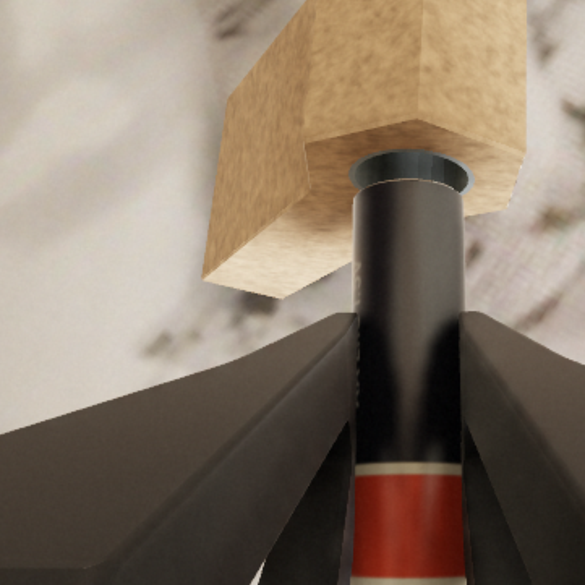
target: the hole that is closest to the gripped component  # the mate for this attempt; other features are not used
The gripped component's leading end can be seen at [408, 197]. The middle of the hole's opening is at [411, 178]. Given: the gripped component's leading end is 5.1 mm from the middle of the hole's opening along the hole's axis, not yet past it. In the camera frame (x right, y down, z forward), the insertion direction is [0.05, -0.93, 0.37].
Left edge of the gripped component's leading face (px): [352, 197]
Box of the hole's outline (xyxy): [354, 151, 468, 202]
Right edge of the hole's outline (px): [468, 182]
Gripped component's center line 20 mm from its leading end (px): [408, 352]
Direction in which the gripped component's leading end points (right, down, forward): [0.00, -0.95, 0.30]
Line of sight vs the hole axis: 64°
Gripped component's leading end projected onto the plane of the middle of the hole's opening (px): [410, 162]

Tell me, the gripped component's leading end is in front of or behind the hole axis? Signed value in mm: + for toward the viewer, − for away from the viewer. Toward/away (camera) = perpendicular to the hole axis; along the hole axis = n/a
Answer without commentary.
4.9

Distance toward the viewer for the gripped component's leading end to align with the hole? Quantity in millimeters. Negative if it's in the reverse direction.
-4.9

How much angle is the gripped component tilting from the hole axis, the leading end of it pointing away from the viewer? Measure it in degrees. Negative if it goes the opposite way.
-4

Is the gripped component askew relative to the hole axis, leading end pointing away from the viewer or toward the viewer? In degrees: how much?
4° toward

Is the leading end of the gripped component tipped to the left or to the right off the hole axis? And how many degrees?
3° left

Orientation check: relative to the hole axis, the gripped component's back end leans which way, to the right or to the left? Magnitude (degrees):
3° right
